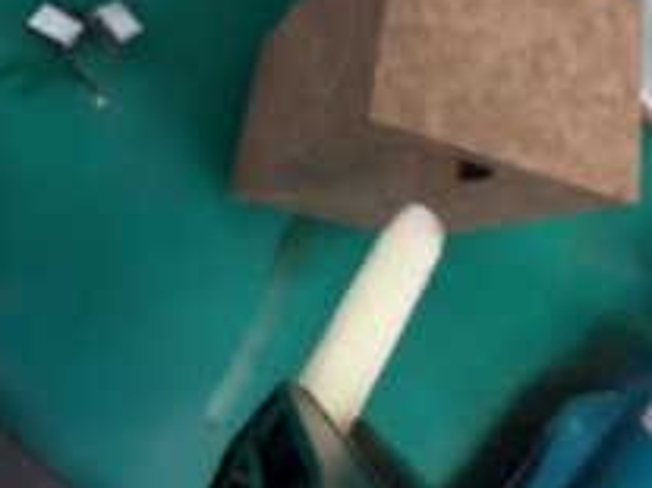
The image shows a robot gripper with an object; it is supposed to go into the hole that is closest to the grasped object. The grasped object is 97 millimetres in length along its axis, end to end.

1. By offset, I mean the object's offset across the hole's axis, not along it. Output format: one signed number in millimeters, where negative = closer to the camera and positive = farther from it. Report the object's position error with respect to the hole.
3.3

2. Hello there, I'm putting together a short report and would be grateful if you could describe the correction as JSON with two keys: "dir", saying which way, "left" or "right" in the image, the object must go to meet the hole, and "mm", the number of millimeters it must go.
{"dir": "right", "mm": 2.4}

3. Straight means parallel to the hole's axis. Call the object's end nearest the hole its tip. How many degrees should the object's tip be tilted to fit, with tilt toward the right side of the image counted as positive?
-21°

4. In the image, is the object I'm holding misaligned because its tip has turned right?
Yes

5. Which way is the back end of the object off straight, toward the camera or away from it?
Toward the camera, by 5°.
